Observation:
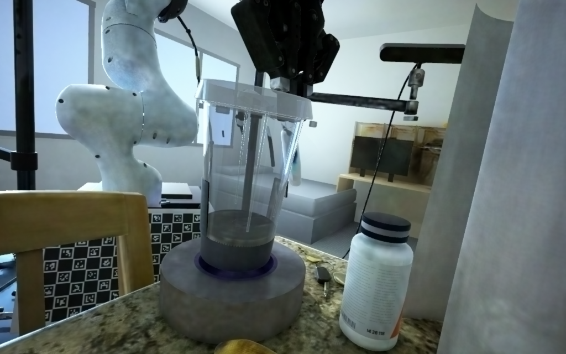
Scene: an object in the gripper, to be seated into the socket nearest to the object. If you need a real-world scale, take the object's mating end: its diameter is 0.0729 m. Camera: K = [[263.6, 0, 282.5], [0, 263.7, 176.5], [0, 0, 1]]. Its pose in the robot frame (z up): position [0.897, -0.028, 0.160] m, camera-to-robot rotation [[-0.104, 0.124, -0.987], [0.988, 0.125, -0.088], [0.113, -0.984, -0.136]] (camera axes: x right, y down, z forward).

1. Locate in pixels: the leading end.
(235, 252)

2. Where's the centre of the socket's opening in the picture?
(237, 259)

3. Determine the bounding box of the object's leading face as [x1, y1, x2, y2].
[199, 236, 269, 272]

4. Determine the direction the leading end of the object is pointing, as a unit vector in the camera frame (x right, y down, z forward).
[-0.16, 0.96, 0.22]

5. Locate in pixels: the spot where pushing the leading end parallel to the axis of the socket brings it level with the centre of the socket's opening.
(235, 258)

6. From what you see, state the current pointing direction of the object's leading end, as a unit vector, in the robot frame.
[-0.08, -0.06, -1.00]

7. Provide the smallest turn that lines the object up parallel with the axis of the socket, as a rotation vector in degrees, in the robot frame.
[3, -5, 0]

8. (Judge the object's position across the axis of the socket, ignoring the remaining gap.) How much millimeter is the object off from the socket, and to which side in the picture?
2 mm to the left

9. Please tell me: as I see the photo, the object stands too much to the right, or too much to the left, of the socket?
Too much to the left

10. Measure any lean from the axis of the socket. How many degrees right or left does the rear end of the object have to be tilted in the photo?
2° left.

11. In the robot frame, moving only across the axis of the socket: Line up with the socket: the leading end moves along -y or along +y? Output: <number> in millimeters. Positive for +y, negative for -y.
2

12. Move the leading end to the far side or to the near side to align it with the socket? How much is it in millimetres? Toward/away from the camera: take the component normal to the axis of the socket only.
Hard to tell from this view: probably between 10 mm to the near side and 0 mm. A closer look or another angle would help.
